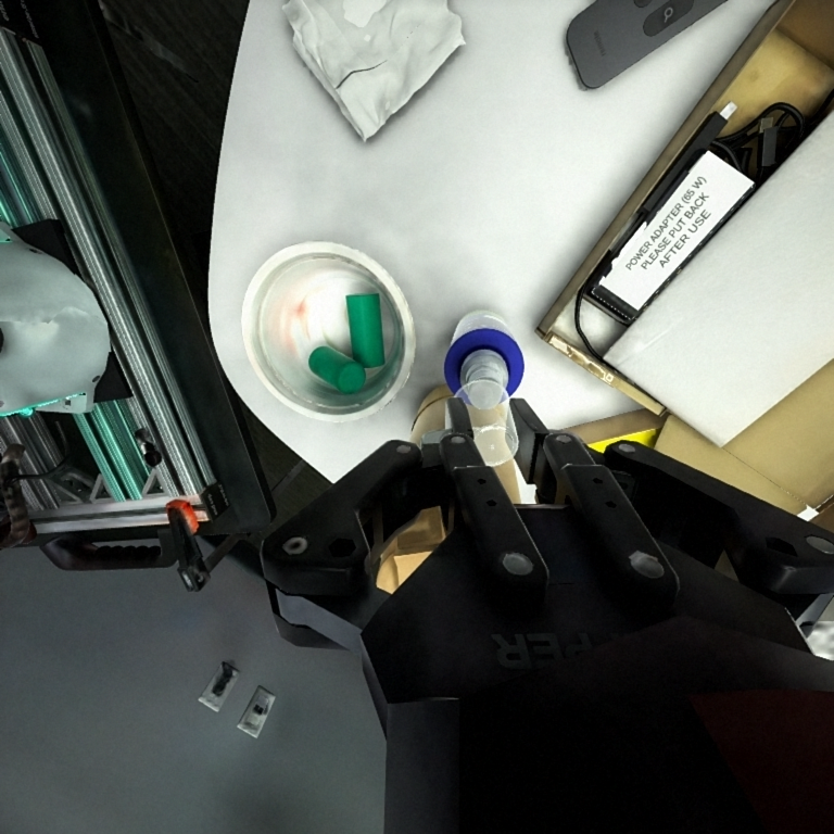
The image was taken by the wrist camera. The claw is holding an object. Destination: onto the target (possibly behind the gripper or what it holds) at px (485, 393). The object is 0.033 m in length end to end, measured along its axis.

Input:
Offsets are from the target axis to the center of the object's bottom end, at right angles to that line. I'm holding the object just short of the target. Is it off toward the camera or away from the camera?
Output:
It's off away from the camera.
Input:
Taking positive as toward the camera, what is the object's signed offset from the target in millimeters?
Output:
-1.0 mm
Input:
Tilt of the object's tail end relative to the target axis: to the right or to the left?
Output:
right
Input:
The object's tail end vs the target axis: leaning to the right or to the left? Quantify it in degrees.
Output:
8° right
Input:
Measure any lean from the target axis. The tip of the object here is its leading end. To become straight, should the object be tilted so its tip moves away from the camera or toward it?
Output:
It should be tilted so its tip moves away from the camera.
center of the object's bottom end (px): x=480, y=404
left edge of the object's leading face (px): x=451, y=408
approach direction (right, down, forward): [0.15, -0.36, 0.92]
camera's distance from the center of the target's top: 19.8 cm
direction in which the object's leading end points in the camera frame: [-0.01, -0.54, 0.84]
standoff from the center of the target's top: 14.0 mm
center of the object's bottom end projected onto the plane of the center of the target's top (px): x=480, y=396
